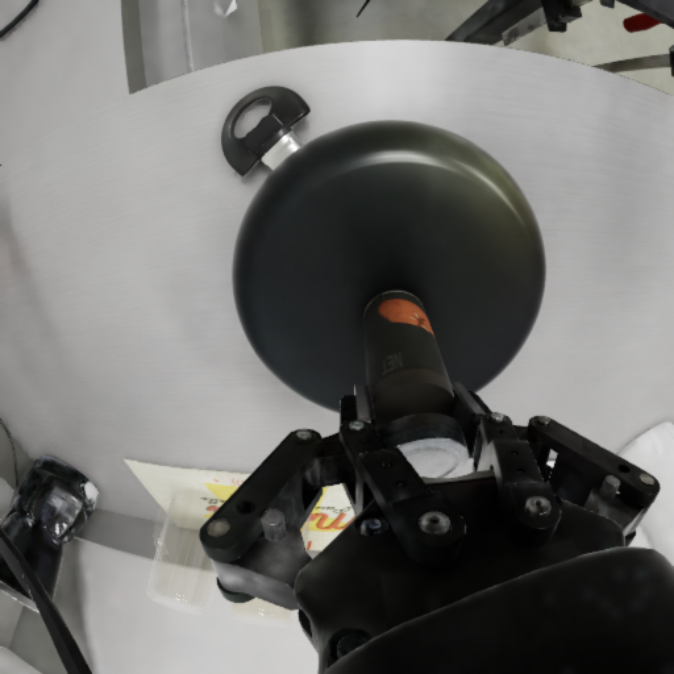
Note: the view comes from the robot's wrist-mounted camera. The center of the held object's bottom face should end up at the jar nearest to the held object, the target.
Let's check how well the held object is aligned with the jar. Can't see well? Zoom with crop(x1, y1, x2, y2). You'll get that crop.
crop(330, 350, 480, 500)
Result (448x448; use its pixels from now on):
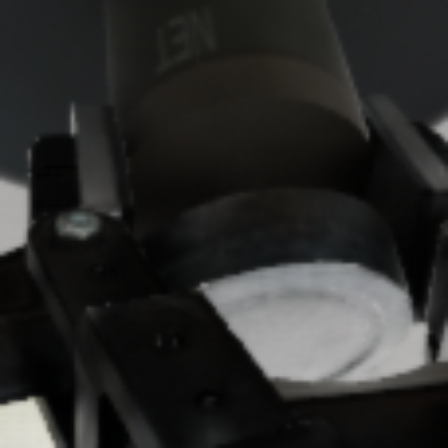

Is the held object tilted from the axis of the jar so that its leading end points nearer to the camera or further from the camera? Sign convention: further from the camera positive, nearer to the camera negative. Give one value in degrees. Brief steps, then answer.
If it were straight, the held object would be seen about 51° from end-on
It's seen about 58° from end-on
Its back end leans 58 - 51 = 7° further from the camera, so its leading end points nearer to the camera
Final answer: -7

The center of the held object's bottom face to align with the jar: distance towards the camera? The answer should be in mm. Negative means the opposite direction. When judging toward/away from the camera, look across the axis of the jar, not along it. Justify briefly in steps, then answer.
Leading end at [256, 273], jar at [248, 199]
Gap along the axis ≈ 11.6 mm
Pushed straight on, it lands at [246, 215]
Its miss has a component of 15.0 px further from the camera
Scale that way ≈ 4.43 px/mm
Offset = 15.0 / 4.43 = 3.4 mm
Final answer: 3.4

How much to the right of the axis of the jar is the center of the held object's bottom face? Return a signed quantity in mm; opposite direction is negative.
-0.8

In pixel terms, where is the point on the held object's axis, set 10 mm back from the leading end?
[267, 333]

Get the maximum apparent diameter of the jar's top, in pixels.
268

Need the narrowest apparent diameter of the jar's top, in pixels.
182

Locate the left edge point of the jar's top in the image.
[115, 224]

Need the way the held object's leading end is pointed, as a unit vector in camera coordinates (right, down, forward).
[-0.02, -0.64, 0.77]

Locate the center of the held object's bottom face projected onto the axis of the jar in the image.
[259, 258]

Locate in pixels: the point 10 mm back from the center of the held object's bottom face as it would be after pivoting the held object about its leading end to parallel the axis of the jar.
[265, 328]

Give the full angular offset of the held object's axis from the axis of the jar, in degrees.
7
